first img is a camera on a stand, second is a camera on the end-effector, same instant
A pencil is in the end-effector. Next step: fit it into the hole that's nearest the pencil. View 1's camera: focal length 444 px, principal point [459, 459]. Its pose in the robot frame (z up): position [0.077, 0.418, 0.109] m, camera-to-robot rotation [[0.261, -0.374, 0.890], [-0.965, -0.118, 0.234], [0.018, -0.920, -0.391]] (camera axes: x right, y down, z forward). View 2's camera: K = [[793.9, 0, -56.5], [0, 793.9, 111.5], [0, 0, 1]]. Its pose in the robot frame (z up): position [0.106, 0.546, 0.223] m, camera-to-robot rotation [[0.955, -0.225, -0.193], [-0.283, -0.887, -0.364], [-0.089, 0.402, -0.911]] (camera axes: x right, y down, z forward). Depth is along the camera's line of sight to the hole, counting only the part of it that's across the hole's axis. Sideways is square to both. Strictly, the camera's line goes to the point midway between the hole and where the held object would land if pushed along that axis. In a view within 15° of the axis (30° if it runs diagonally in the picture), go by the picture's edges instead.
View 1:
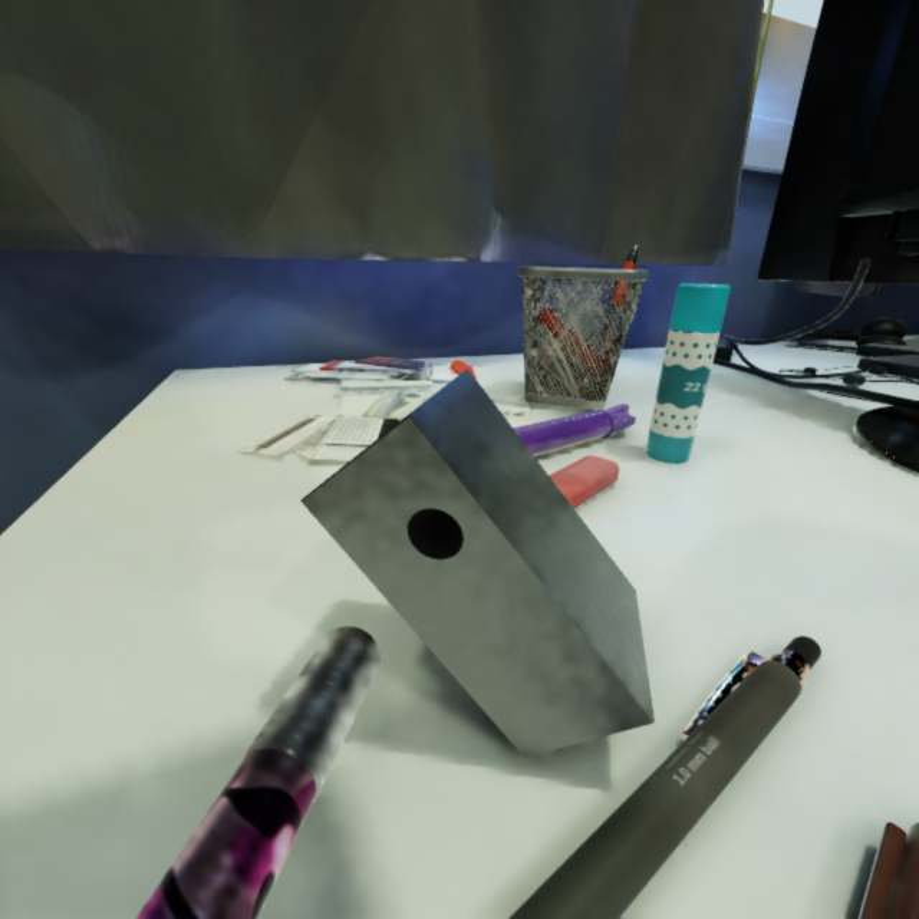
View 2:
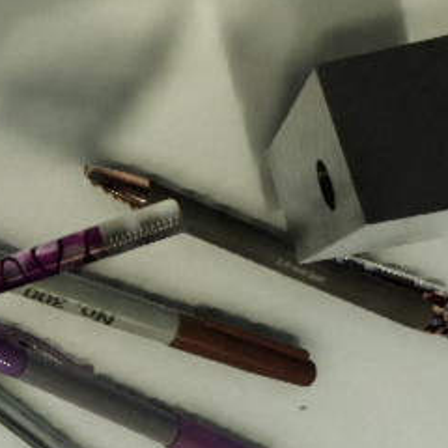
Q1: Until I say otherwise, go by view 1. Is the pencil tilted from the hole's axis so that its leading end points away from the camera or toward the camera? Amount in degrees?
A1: away, 8 degrees
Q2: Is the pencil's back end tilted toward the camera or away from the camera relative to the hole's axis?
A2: toward
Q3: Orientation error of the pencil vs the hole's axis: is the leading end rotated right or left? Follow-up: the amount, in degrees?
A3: left, 2 degrees
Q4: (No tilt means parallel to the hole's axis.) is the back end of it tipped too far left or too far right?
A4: right
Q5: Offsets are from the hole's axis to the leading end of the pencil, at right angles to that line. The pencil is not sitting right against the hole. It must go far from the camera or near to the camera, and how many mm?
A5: Far from the camera, by 1 mm.
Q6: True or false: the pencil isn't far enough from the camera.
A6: True
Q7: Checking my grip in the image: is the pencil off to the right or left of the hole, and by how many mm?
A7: Left, 2 mm
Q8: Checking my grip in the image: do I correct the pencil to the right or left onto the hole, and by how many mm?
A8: Right, 2 mm
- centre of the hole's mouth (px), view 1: [434, 534]
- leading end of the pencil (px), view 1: [353, 648]
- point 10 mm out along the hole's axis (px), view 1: [417, 563]
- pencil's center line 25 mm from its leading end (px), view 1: [234, 855]
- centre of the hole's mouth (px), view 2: [325, 185]
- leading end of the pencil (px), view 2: [180, 214]
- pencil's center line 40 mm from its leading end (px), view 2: [17, 270]
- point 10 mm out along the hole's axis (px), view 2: [279, 194]
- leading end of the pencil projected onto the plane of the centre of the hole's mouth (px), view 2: [327, 185]
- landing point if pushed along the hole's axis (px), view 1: [430, 526]
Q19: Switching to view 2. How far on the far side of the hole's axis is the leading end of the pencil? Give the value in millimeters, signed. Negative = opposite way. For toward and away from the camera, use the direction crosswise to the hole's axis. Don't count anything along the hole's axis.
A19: -2
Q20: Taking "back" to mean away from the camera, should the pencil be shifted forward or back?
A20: back
